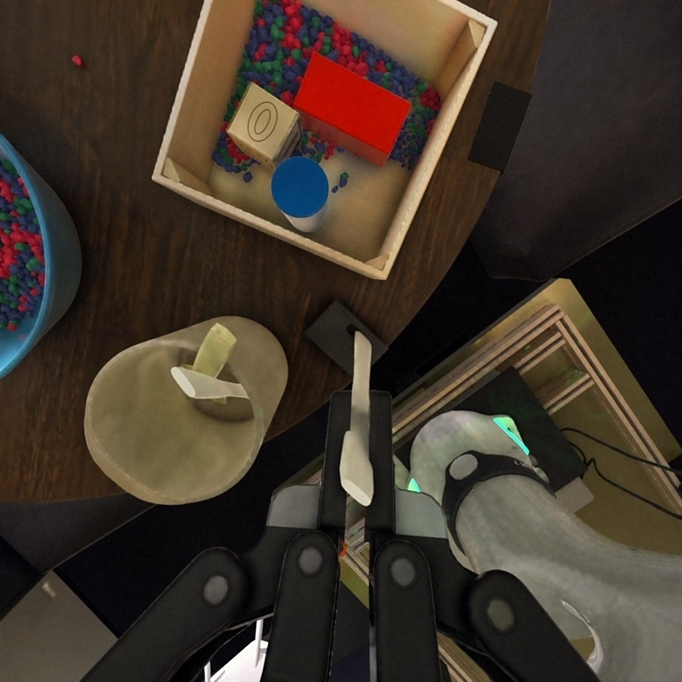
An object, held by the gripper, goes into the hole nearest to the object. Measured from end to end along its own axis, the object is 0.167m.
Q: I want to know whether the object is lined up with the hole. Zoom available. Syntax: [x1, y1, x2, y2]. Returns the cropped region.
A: [310, 290, 410, 390]
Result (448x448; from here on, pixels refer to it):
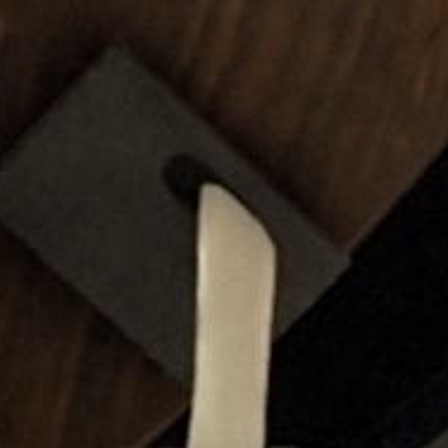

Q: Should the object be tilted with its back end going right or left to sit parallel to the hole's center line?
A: right

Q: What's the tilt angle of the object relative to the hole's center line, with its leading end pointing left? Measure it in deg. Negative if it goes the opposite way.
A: -5

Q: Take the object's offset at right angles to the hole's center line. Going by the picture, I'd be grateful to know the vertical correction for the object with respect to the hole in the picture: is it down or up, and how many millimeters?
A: Up, 1.3 mm

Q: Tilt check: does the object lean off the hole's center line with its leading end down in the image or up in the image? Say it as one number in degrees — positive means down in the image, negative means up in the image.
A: -1
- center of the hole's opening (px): [212, 204]
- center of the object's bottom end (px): [238, 214]
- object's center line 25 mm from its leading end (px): [236, 250]
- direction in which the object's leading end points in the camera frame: [0.07, -0.21, 0.97]
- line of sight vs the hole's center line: 11 degrees
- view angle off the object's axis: 12 degrees

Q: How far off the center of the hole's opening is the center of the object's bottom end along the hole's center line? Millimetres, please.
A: Can't tell exactly when looking along the axis: probably 0 to 20 mm. A look from the side would settle it.
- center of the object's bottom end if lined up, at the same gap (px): [213, 206]
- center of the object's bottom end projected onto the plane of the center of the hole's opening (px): [237, 212]
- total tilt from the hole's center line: 6 degrees
